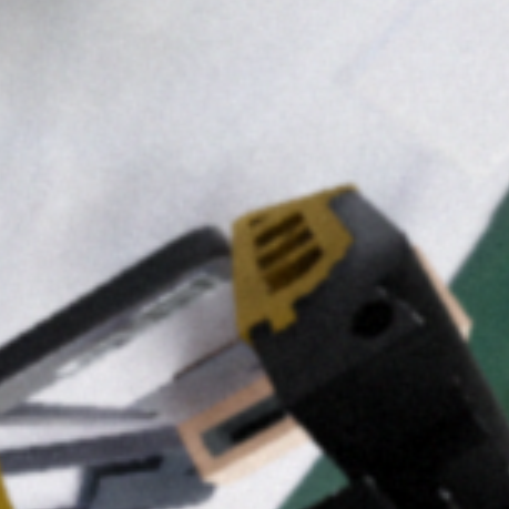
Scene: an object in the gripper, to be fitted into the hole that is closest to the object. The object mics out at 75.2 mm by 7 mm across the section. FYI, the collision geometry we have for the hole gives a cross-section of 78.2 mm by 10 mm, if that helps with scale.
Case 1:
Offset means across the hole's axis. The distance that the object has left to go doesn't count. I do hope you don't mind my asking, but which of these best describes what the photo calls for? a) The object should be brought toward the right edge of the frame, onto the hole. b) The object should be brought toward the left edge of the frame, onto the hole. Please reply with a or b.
a
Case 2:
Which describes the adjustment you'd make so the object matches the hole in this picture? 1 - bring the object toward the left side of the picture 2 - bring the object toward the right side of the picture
2
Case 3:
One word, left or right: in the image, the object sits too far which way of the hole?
left
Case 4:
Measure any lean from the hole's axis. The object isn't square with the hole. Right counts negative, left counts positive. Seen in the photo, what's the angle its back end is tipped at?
3°
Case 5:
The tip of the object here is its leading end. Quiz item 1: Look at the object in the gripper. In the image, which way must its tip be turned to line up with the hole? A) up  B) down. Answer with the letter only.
B
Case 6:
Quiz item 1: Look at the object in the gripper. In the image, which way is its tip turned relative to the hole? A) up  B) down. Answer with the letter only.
A
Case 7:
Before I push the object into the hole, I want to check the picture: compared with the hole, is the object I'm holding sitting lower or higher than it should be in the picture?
higher
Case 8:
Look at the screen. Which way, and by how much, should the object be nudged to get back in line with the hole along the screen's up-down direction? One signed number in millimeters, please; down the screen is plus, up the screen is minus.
+6 mm
